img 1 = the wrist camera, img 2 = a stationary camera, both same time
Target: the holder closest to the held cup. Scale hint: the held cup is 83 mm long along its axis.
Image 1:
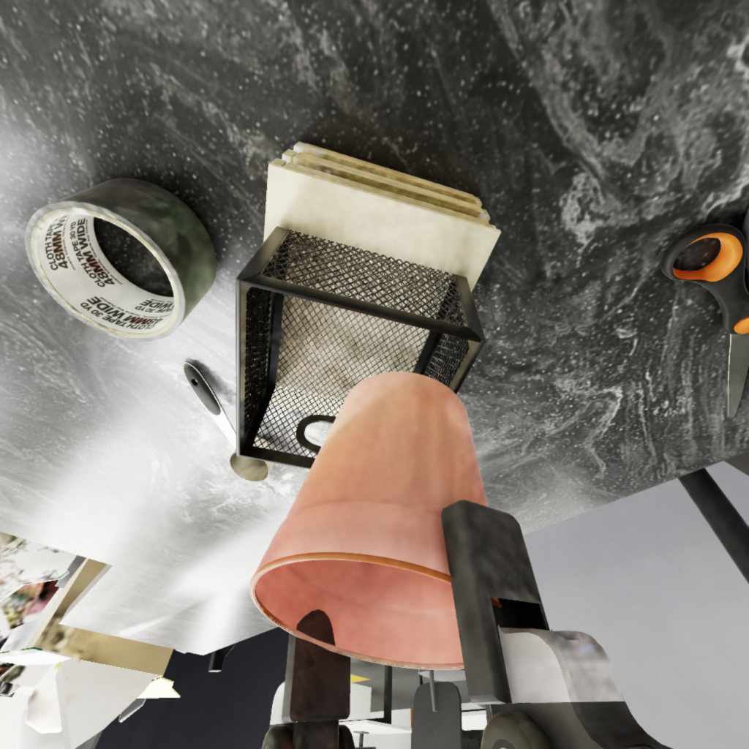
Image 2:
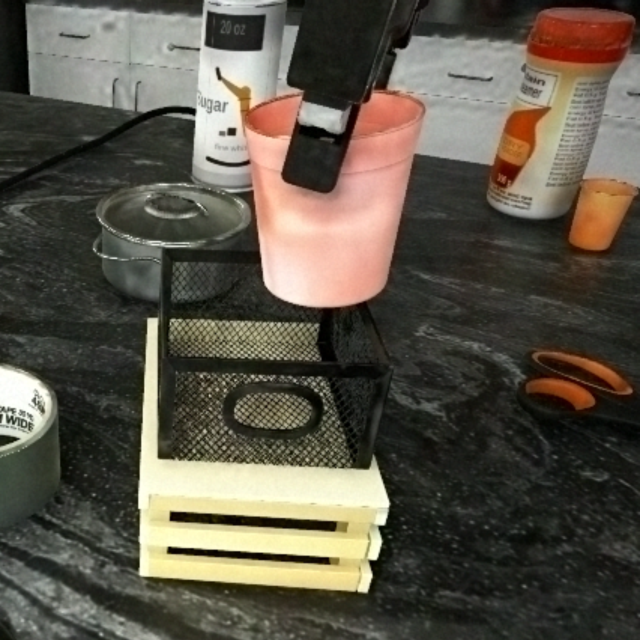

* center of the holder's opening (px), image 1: [339, 407]
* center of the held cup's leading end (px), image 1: [404, 418]
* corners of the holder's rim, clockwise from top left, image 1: [240, 282], [481, 341], [402, 485], [239, 455]
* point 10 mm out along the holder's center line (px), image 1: [337, 423]
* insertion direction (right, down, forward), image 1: [0.05, -0.65, 0.76]
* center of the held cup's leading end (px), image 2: [323, 282]
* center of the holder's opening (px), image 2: [263, 299]
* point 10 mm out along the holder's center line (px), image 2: [265, 281]
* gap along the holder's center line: 5.9 mm
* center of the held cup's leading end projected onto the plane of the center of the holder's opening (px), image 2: [321, 292]
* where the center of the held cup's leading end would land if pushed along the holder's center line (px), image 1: [404, 408]
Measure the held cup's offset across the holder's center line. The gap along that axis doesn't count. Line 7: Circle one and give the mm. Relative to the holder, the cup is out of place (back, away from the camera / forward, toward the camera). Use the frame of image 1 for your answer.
Forward, toward the camera, 2.9 mm
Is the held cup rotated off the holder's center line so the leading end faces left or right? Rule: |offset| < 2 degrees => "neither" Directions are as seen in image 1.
right
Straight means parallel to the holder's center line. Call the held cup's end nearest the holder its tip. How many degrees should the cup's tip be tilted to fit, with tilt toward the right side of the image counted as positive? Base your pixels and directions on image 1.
-6°
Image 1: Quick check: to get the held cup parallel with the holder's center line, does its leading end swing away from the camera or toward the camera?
toward
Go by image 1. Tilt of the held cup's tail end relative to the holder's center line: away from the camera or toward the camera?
toward
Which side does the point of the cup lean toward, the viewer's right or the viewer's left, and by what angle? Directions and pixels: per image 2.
The viewer's right, 7°
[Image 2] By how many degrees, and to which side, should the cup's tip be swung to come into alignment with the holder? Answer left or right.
7 degrees, left
